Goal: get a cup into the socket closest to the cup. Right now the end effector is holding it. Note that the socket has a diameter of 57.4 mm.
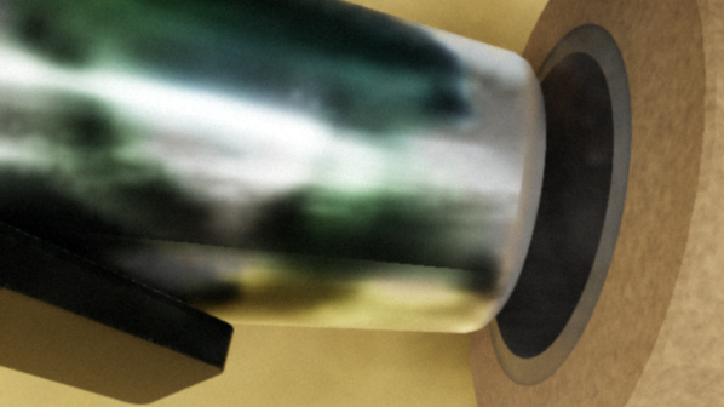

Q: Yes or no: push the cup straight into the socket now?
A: Yes. It's lined up and straight, so slide it straight in.
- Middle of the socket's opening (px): (537, 206)
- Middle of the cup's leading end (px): (501, 197)
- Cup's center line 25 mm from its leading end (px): (369, 175)
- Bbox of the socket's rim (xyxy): [491, 52, 613, 358]
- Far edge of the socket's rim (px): (499, 199)
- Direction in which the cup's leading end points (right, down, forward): [0.97, 0.15, 0.21]
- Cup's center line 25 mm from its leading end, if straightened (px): (369, 173)
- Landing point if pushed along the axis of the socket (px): (537, 204)
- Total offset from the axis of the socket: 0.4 mm
